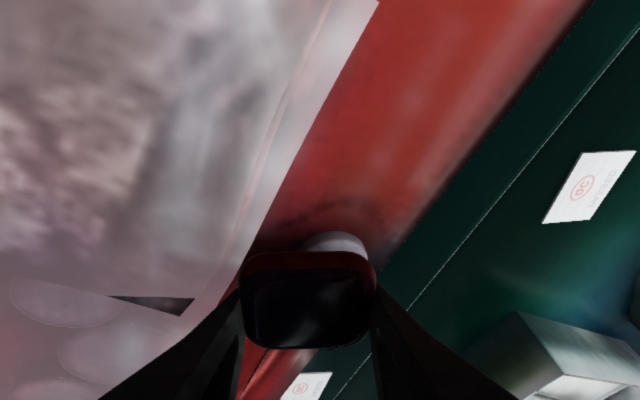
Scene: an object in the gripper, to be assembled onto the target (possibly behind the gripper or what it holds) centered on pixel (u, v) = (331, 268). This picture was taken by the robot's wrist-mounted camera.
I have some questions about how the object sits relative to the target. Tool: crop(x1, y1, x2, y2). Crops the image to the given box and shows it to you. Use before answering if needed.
crop(180, 180, 400, 400)
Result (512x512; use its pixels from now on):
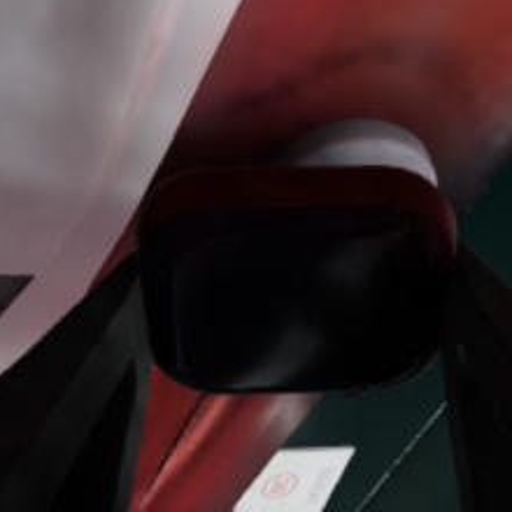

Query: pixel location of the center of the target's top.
(353, 206)

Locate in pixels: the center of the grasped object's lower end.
(296, 252)

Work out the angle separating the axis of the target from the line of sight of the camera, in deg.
49.4°

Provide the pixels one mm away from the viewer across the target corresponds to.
3.9

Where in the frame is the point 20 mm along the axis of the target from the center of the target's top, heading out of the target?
(380, 307)

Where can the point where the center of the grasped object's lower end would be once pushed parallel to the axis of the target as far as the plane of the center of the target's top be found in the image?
(285, 193)

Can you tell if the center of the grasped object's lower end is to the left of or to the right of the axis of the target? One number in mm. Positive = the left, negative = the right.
10.4

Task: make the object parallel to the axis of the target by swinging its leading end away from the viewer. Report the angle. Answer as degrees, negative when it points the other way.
-6.4

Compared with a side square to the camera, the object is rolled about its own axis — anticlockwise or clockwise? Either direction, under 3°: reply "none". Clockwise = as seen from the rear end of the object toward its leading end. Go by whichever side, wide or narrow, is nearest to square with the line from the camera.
none

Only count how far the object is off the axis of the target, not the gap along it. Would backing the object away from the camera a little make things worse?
No

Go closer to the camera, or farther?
Farther.
